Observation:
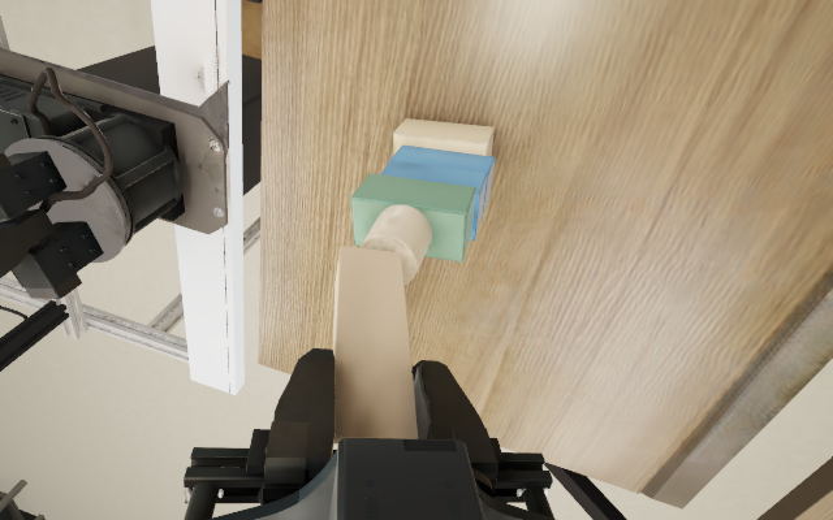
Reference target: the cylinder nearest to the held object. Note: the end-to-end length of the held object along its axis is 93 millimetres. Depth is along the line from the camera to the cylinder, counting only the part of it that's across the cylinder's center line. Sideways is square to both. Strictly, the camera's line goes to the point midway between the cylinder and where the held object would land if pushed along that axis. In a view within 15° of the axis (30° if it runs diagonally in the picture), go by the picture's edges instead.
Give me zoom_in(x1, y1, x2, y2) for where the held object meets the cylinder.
zoom_in(190, 190, 470, 470)
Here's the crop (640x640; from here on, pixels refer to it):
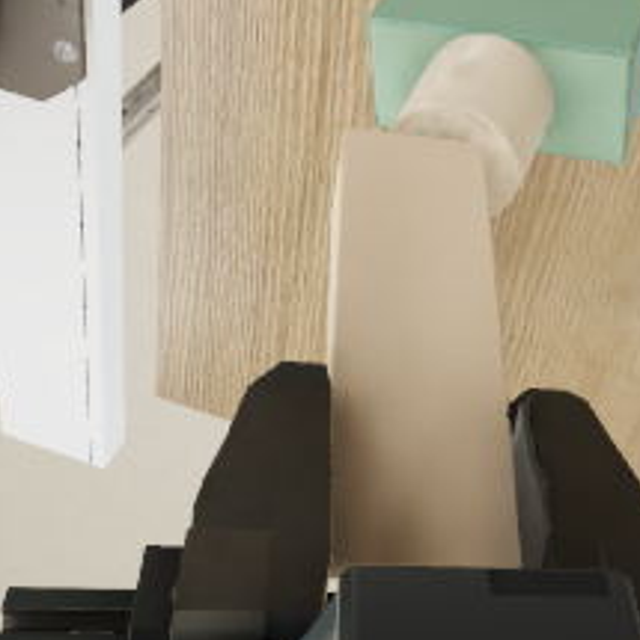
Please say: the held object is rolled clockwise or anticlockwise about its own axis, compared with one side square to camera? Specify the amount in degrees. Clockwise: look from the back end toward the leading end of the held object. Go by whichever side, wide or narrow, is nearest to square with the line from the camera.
11° clockwise
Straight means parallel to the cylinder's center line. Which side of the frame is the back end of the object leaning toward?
Right
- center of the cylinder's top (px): [450, 166]
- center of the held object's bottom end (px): [407, 172]
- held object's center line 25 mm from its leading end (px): [410, 252]
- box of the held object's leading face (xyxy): [332, 125, 483, 216]
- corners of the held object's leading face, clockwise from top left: [343, 125], [483, 141], [466, 216], [332, 203]
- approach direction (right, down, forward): [0.25, -0.55, 0.80]
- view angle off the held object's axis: 35°
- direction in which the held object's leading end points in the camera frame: [-0.10, -0.57, 0.81]
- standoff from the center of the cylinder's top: 8.3 mm
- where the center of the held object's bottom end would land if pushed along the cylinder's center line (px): [420, 150]
